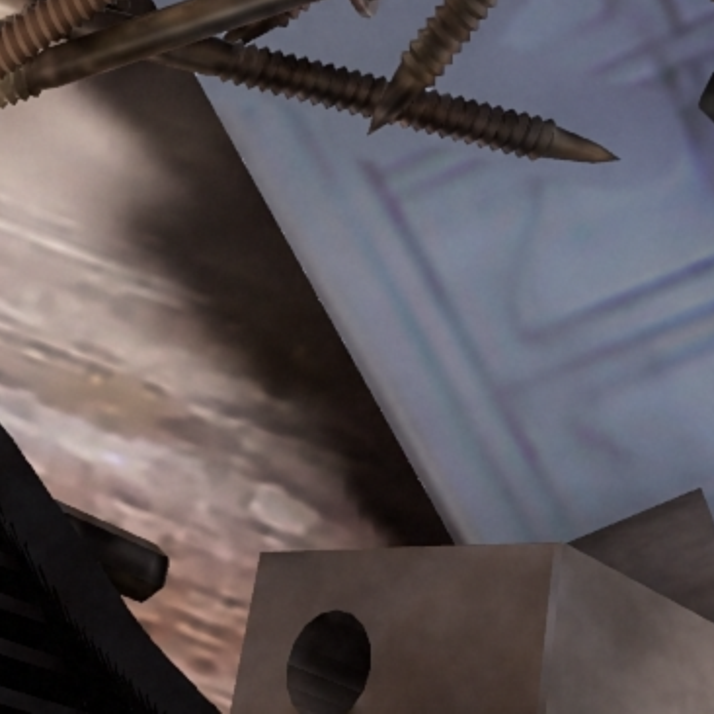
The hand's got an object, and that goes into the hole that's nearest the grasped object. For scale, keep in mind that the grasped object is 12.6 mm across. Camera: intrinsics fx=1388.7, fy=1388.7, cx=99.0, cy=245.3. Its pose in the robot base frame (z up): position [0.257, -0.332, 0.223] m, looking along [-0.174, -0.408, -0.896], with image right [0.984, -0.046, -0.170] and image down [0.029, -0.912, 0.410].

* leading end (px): (154, 575)
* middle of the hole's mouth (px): (327, 665)
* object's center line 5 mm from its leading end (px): (118, 560)
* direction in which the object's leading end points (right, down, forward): [0.77, 0.43, 0.46]
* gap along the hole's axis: 30.2 mm
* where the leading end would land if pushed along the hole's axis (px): (342, 654)
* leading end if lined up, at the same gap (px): (139, 588)
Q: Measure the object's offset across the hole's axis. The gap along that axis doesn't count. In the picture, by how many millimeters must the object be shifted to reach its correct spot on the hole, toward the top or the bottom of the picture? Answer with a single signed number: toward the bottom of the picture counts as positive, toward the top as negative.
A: +1.9 mm
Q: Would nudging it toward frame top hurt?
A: Yes
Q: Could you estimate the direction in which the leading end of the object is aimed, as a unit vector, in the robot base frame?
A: [0.69, -0.62, -0.37]
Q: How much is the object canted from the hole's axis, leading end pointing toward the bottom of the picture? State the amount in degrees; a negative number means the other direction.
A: 1
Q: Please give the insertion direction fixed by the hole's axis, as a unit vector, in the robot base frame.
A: [0.67, -0.62, -0.40]
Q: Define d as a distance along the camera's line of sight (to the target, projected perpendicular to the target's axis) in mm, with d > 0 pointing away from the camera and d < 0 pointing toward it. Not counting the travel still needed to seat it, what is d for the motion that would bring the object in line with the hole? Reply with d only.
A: 1.7
